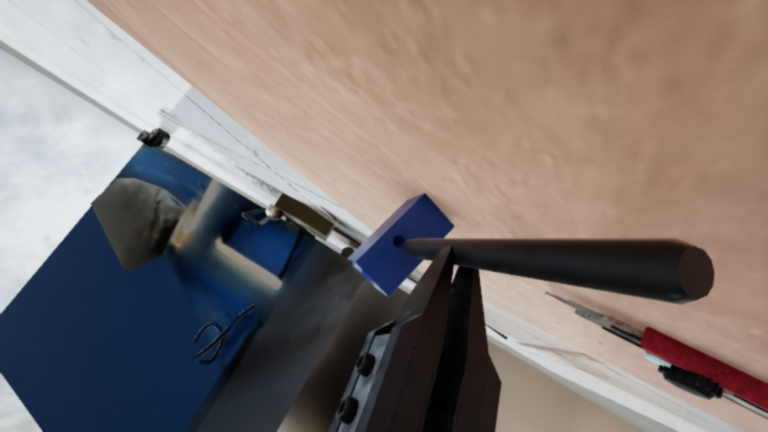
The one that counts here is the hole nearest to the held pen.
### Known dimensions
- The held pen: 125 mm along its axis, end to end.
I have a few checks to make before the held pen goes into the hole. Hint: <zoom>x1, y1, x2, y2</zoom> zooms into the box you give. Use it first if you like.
<zoom>340, 200, 440, 300</zoom>
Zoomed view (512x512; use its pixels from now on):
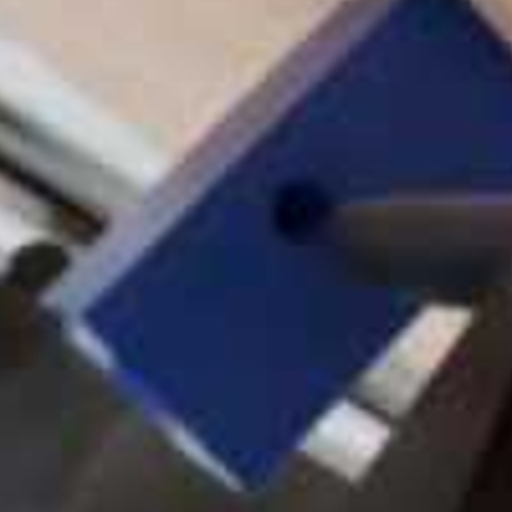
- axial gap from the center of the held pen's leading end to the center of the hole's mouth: 7.5 mm
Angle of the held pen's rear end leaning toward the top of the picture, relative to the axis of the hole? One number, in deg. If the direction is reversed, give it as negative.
0
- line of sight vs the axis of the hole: 18°
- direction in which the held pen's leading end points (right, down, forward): [-0.26, 0.07, 0.96]
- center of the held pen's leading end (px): (313, 240)
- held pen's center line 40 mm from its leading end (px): (470, 253)
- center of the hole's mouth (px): (303, 213)
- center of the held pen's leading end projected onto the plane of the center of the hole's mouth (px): (292, 238)
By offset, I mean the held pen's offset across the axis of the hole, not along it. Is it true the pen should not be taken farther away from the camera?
No
